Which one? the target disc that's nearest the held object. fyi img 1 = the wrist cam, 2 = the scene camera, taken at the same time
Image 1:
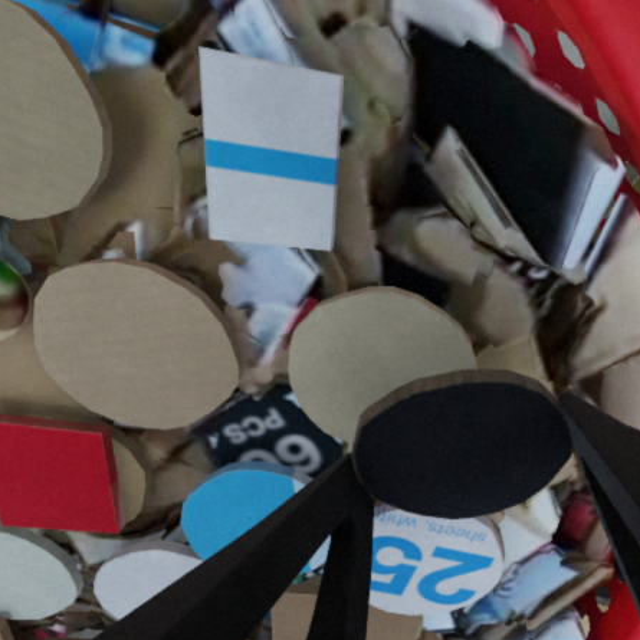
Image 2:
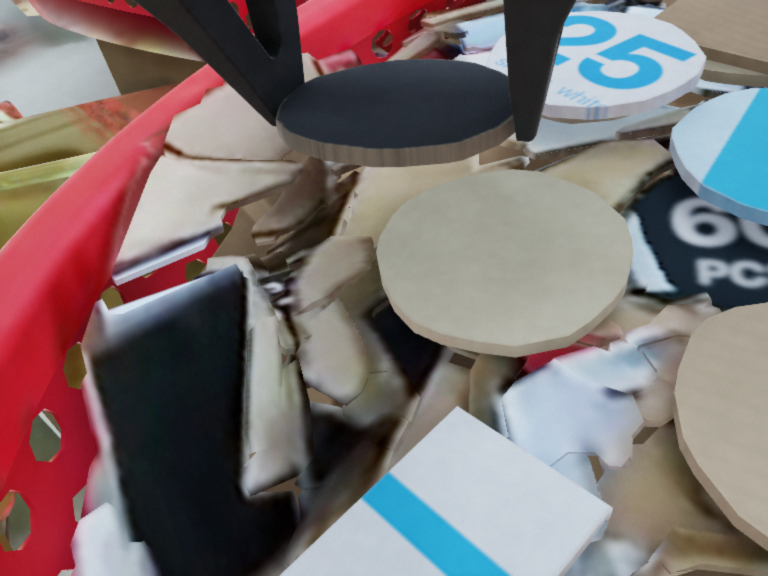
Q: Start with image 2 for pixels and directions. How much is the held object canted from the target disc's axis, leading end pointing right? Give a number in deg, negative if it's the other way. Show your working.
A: Leading end at (401, 114)
10 mm back along its center line: (398, 69)
If it were straight, that would be at (396, 72)
The difference has a component of 1.9 px right
At about 4.71 px/mm, that's 1.9 / 4.71 = 0.4 mm
Its back end leans asin(0.4 / 10) = 2° that way, so its leading end points left
=> -2
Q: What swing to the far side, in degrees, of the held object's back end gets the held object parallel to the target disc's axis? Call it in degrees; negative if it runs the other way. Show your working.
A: If it were straight, the held object would be seen about 60° from end-on
It's seen about 68° from end-on
Its back end leans 68 - 60 = 8° to the far side, so its leading end points to the near side
=> -8
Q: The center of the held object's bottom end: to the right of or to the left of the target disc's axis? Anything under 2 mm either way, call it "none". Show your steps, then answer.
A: Leading end at (401, 114), target disc at (502, 246)
Gap along the axis ≈ 29.6 mm
Pushed straight on, it lands at (414, 218)
Its miss has a component of 85.8 px left
Scale that way ≈ 4.13 px/mm
Offset = 85.8 / 4.13 = 20.8 mm
=> Left
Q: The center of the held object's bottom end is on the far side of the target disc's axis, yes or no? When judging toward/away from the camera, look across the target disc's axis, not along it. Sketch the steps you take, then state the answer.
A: Image 2: leading end at (401, 114), target disc at (502, 246)
Image 1: leading end at (462, 444), target disc at (381, 377)
Let g be the gap along the axis, d the offset away from image 2's camera, and s the offset to the right in image 2
s ≈ -20.8 mm
In image 2 it looks 29.4 mm out along the axis: 0.75 g + 0.66 d + 0.06 s = 29.4
In image 1 it looks 23.5 mm across the axis (right is positive): 0.75 d - 0.67 s = 23.5
Solving: g = 29.6 mm, d = 12.8 mm
=> Yes
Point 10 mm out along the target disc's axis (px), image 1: (377, 398)
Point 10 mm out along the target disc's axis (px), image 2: (501, 212)
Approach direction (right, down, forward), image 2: [0.13, 0.70, 0.70]
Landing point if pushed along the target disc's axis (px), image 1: (459, 373)
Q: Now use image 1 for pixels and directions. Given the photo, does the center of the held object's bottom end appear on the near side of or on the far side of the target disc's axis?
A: Near side
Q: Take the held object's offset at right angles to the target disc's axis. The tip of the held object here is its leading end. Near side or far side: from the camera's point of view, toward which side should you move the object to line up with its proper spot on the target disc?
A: Far side
